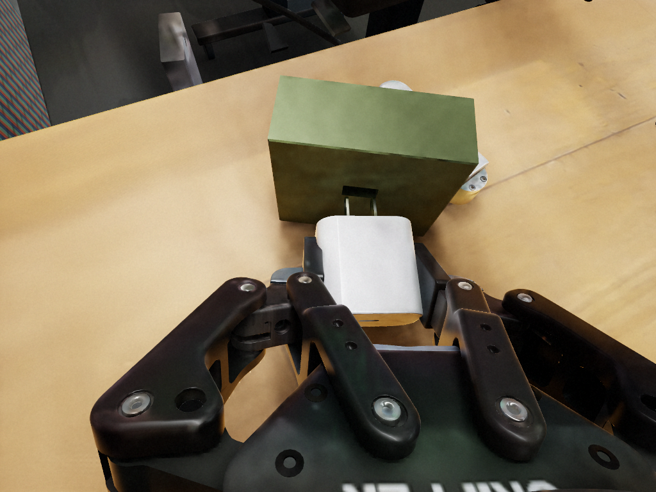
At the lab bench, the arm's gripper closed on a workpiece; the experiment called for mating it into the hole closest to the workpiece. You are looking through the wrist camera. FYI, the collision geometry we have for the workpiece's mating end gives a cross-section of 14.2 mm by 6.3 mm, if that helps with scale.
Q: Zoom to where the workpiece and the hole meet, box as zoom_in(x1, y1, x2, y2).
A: zoom_in(270, 160, 420, 310)
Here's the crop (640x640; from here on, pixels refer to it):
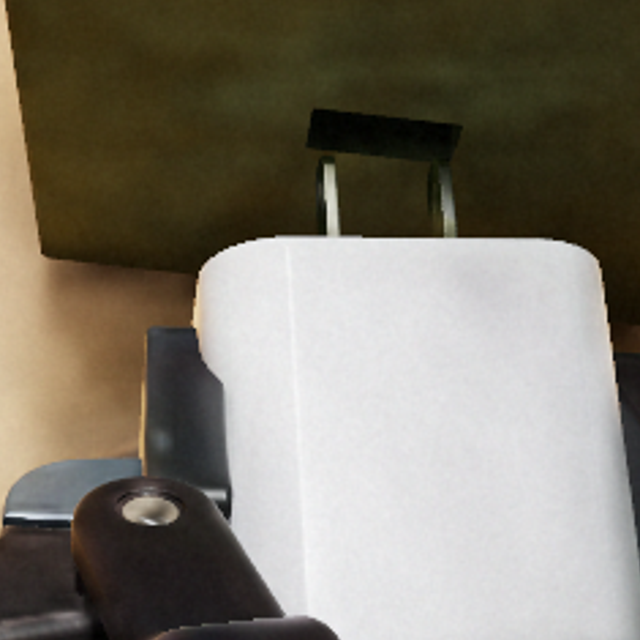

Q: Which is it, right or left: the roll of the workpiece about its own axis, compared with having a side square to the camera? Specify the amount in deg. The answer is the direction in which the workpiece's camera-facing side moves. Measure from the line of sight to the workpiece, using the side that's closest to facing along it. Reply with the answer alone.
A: 12° right

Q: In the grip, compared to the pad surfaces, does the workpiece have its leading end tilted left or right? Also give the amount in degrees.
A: 2° left

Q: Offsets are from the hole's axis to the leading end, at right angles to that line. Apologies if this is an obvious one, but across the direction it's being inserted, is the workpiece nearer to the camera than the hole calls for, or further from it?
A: further

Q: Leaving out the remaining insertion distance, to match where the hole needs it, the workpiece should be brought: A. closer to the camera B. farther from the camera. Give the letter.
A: A

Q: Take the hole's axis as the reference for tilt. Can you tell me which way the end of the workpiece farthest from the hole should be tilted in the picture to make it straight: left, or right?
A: Left

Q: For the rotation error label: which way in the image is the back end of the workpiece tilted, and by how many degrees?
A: Right, 7°

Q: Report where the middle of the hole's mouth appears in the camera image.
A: [382, 136]

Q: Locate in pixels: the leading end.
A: [381, 163]

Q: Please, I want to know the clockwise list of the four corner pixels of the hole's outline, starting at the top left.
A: [312, 107], [464, 125], [449, 164], [305, 148]

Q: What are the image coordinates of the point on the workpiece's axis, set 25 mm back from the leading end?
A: [397, 372]

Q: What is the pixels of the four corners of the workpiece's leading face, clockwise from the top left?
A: [321, 148], [449, 150], [438, 178], [314, 176]

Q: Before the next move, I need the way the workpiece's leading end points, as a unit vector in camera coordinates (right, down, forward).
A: [-0.03, -0.92, 0.39]

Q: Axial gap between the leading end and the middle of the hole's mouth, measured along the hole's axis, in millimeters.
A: 2 mm

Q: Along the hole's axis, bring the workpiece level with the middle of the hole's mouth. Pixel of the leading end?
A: [381, 151]
